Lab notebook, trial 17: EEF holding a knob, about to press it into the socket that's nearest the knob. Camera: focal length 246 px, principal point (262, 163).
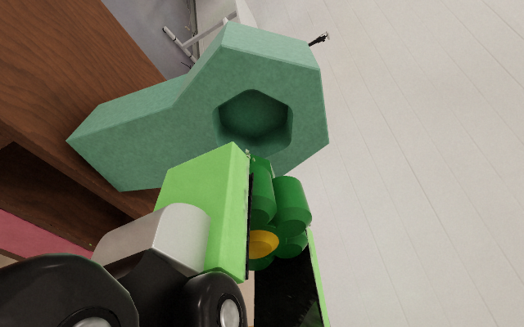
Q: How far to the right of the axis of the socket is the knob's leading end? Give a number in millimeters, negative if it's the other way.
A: -1.8
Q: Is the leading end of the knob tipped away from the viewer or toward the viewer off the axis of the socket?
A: Away
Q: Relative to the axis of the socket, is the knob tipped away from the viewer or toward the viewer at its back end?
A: Toward
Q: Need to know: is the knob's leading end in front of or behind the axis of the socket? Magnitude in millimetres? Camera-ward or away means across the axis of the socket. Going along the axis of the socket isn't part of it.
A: Behind, 0.5 mm
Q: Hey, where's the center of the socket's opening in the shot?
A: (253, 129)
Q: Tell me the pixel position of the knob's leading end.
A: (248, 174)
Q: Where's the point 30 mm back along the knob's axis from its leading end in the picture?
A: (254, 238)
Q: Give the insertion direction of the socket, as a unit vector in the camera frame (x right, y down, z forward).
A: [-0.03, -0.68, 0.73]
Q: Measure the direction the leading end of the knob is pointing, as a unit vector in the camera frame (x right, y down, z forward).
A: [-0.10, -0.64, 0.76]
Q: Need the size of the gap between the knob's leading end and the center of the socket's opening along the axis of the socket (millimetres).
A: 30.9 mm
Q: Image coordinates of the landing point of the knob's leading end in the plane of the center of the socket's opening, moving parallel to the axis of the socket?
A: (249, 130)
